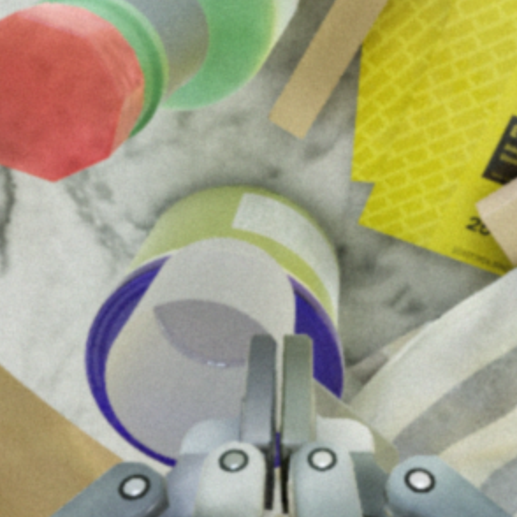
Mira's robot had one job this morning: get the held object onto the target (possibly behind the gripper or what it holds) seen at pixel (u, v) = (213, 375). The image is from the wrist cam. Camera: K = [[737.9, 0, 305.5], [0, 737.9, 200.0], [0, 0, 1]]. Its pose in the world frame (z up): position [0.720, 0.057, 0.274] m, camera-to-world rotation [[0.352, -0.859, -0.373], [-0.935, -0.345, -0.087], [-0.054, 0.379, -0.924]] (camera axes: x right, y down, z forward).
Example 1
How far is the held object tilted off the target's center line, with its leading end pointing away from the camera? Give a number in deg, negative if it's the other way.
5

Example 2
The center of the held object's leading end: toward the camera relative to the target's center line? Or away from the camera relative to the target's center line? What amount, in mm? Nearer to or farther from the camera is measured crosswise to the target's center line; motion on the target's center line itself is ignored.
Toward, 32.2 mm

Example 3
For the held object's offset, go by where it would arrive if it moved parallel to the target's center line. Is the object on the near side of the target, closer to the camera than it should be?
Yes

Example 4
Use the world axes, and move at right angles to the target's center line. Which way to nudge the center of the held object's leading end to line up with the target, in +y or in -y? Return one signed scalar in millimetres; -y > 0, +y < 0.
5.6

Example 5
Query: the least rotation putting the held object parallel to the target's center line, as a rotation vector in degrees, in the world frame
[1, -5, 0]

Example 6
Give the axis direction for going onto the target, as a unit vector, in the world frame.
[0.00, 0.00, -1.00]

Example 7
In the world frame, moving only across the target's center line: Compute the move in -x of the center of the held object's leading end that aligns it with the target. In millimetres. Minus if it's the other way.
31.9

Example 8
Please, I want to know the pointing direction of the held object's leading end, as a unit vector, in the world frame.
[-0.09, -0.01, -1.00]
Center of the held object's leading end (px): [224, 302]
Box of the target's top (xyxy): [84, 259, 343, 477]
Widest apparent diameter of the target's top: 261 px
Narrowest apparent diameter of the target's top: 214 px
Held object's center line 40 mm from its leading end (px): [202, 368]
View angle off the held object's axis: 26 degrees
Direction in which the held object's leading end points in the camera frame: [0.03, -0.29, 0.96]
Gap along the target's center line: 6.4 mm
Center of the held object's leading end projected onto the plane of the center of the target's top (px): [227, 291]
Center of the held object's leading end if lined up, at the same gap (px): [209, 387]
